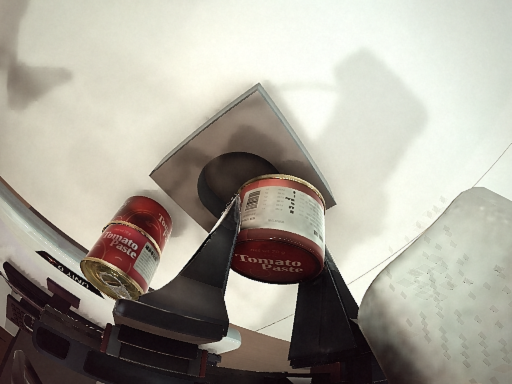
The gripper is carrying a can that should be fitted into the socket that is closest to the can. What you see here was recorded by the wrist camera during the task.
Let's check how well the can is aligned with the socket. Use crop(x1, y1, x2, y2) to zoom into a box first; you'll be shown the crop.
crop(120, 80, 390, 350)
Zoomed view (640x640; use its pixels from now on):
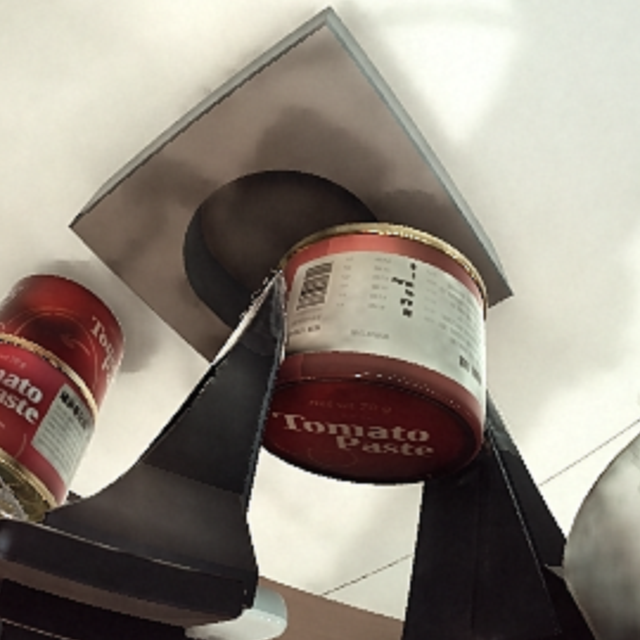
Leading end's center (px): [378, 302]
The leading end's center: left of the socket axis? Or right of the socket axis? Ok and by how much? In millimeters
Right, 24.5 mm
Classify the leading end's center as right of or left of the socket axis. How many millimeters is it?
Right, 24.5 mm
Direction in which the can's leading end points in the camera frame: [0.17, -0.71, 0.68]
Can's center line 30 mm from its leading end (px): [364, 405]
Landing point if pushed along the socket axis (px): [377, 280]
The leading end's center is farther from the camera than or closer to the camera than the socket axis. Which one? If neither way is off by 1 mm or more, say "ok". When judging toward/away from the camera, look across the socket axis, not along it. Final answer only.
Farther
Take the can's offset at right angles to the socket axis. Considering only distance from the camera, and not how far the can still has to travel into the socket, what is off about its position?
It is too far from the camera
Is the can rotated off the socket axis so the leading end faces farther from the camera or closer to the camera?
Closer
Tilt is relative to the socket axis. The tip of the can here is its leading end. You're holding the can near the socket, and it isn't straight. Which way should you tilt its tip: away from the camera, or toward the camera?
away
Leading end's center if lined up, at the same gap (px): [281, 288]
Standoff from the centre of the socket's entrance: 9.8 mm
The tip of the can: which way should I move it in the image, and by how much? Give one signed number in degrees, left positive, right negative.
8°
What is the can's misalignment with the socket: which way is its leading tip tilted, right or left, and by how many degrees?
Right, 8 degrees
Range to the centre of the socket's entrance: 14.6 cm
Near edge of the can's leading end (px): [386, 221]
